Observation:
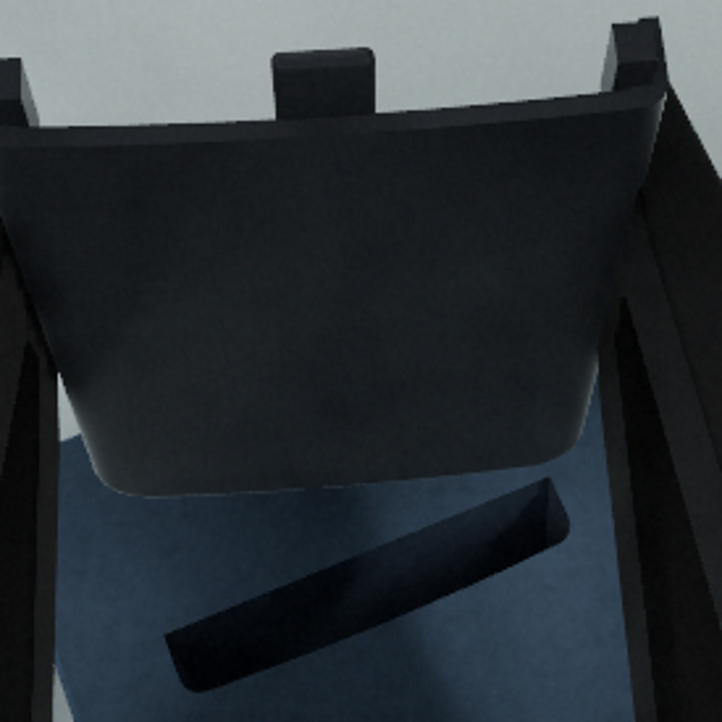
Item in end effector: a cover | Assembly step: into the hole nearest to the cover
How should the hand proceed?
Tilt the cover's tail end 3.3° left, pivoting on its leading end. Roll it 17.3° counterclockwise, as seen from its tail end. Shift the cover 3 mm towards the camera. Then slide it straight in.

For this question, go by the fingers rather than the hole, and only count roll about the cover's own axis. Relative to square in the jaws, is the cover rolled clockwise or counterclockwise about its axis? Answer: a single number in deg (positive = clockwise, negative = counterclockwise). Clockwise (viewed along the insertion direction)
-1.4
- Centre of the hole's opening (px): (373, 587)
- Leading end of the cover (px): (341, 455)
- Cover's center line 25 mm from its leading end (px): (335, 328)
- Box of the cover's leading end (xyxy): [115, 404, 562, 503]
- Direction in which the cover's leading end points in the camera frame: [-0.06, 0.44, 0.90]
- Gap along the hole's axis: 29 mm
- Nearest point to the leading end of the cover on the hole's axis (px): (352, 488)
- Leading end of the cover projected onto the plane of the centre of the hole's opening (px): (363, 558)
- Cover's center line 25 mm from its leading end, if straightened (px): (315, 335)
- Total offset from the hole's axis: 3 mm
